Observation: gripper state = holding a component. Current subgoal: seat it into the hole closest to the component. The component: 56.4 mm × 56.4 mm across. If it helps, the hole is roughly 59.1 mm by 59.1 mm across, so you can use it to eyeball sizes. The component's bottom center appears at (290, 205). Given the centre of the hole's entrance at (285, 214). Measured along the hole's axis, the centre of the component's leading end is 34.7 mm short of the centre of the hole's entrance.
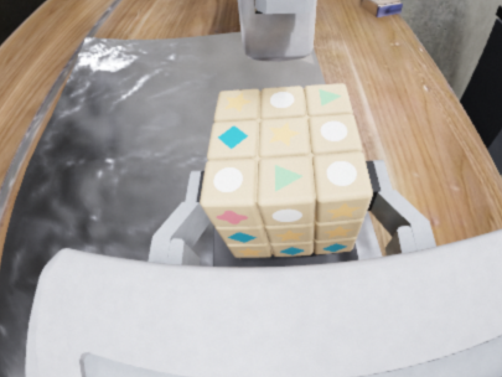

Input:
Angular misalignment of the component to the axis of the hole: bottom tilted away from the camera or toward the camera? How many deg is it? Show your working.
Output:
If it were straight, the component would be seen about 26° from end-on
It's seen about 27° from end-on
Its rear end leans 27 - 26 = 1° away from the camera, so its bottom points toward the camera
=> Toward, 1°
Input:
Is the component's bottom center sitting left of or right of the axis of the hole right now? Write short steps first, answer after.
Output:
Bottom at (290, 205), hole at (285, 214)
Gap along the axis ≈ 34.7 mm
Pushed straight in, it lands at (289, 230)
Its miss has a component of 4.7 px right
Scale that way ≈ 1.62 px/mm
Offset = 4.7 / 1.62 = 2.9 mm
=> Right
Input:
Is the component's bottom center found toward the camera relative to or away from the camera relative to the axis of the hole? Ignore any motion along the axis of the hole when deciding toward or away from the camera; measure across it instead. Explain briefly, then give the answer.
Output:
Bottom at (290, 205), hole at (285, 214)
Gap along the axis ≈ 34.7 mm
Pushed straight in, it lands at (289, 230)
Its miss has a component of 15.9 px toward the camera
Scale that way ≈ 1.45 px/mm
Offset = 15.9 / 1.45 = 11.0 mm
=> Toward
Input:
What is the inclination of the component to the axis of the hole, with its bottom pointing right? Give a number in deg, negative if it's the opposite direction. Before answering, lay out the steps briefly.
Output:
Bottom at (290, 205)
50 mm back along its center line: (284, 145)
If it were straight, that would be at (292, 147)
The difference has a component of 8.6 px left
At about 2.64 px/mm, that's 8.6 / 2.64 = 3.3 mm
Its rear end leans asin(3.3 / 50) = 4° that way, so its bottom points right
=> 4
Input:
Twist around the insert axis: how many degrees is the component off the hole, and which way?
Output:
3°, clockwise
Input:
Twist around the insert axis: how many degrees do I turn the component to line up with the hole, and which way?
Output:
3°, counterclockwise
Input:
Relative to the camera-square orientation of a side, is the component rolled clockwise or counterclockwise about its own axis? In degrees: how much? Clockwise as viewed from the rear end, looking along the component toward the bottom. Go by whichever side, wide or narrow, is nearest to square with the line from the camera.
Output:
Clockwise, 3°
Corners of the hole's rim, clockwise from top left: (238, 177), (324, 172), (339, 253), (238, 261)
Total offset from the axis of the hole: 11.3 mm
